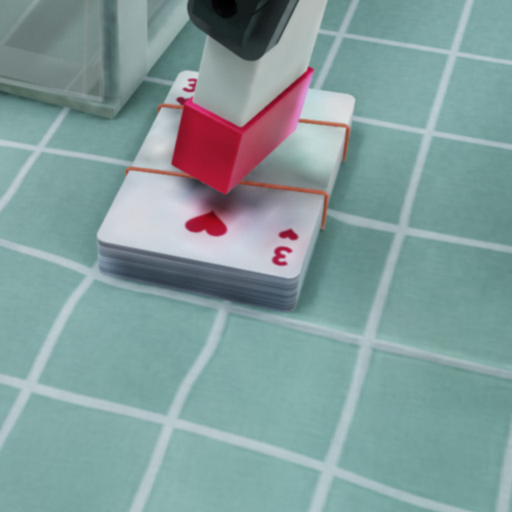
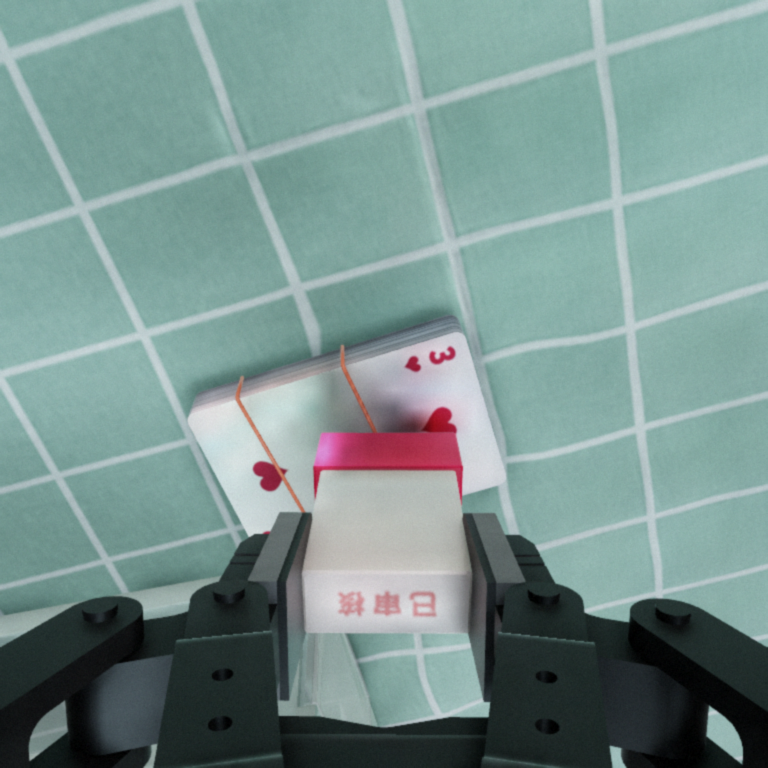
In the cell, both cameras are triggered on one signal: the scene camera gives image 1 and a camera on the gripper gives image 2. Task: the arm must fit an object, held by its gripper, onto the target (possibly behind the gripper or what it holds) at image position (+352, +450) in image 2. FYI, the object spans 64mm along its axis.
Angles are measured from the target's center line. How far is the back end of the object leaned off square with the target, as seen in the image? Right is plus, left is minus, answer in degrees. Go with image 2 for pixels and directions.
-3°
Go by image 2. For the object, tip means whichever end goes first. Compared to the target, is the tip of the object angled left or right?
Right.
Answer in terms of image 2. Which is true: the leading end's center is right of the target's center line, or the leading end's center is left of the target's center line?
right
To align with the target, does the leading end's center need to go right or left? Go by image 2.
left
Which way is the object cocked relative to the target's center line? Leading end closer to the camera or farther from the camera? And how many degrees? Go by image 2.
8° farther
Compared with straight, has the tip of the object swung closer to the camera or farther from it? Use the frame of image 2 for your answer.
farther
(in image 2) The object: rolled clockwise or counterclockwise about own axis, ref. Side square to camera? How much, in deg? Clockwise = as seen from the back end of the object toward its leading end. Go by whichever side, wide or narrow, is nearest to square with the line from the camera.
1° counterclockwise
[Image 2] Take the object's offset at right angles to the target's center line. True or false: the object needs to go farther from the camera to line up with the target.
True
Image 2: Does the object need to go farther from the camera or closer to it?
Farther from the camera, by 5.4 mm.
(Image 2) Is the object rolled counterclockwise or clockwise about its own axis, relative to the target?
clockwise
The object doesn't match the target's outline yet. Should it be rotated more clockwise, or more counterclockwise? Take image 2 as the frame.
It should be rotated more counterclockwise.
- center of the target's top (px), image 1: (232, 163)
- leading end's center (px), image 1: (234, 147)
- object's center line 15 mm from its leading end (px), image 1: (246, 103)
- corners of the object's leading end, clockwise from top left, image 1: (169, 165), (243, 102), (296, 130), (225, 196)
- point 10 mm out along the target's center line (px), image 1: (234, 135)
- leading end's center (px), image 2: (388, 460)
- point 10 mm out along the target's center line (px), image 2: (353, 469)
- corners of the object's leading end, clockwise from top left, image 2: (320, 431), (456, 432), (454, 488), (322, 488)
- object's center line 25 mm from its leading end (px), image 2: (388, 505)
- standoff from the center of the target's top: 14.7 mm
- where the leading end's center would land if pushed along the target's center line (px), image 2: (385, 432)
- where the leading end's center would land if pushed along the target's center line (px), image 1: (232, 188)
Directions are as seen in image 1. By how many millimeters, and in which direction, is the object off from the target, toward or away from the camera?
11.5 mm toward the camera
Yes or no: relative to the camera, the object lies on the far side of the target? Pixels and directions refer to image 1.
No
